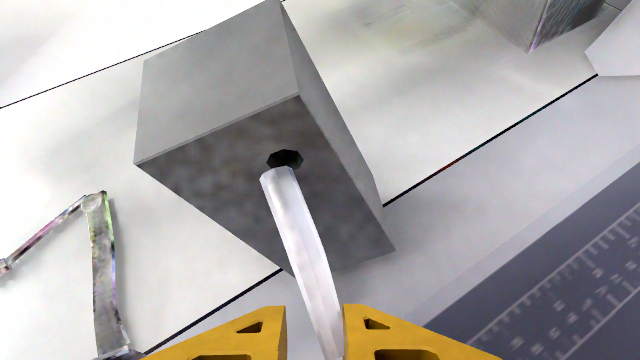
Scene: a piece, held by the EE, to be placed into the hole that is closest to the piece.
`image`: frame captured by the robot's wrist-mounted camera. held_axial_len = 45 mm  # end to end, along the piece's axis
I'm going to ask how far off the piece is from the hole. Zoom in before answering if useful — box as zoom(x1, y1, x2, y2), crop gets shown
zoom(180, 120, 390, 330)
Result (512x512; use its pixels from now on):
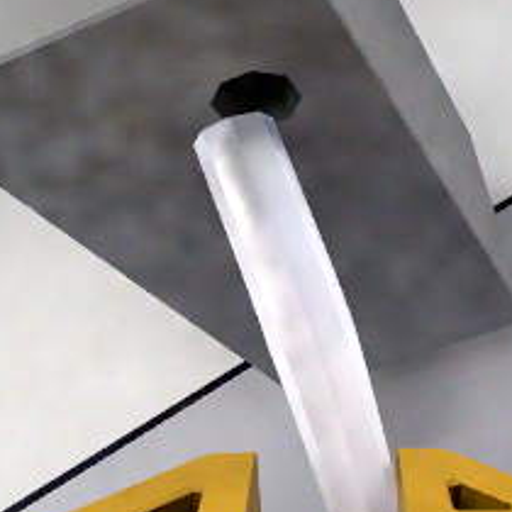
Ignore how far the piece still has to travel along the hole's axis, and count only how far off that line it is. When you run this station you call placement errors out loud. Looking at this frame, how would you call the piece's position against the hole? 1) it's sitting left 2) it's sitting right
1
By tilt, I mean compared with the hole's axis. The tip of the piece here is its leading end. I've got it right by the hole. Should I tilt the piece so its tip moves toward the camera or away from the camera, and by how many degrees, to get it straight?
Tip away from the camera, 17°
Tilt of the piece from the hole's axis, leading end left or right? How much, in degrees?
11° left
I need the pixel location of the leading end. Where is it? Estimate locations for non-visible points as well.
(233, 131)
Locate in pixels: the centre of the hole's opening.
(256, 101)
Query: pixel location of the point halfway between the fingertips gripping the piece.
(327, 482)
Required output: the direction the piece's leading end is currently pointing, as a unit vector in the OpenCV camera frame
[-0.35, -0.89, 0.28]
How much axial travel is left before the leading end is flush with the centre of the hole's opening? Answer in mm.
3.4 mm
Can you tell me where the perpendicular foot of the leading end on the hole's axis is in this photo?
(260, 126)
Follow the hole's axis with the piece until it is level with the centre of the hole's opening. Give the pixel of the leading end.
(229, 105)
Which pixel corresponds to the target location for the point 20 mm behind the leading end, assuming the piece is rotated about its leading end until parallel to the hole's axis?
(259, 306)
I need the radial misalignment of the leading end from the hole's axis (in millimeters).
2.8
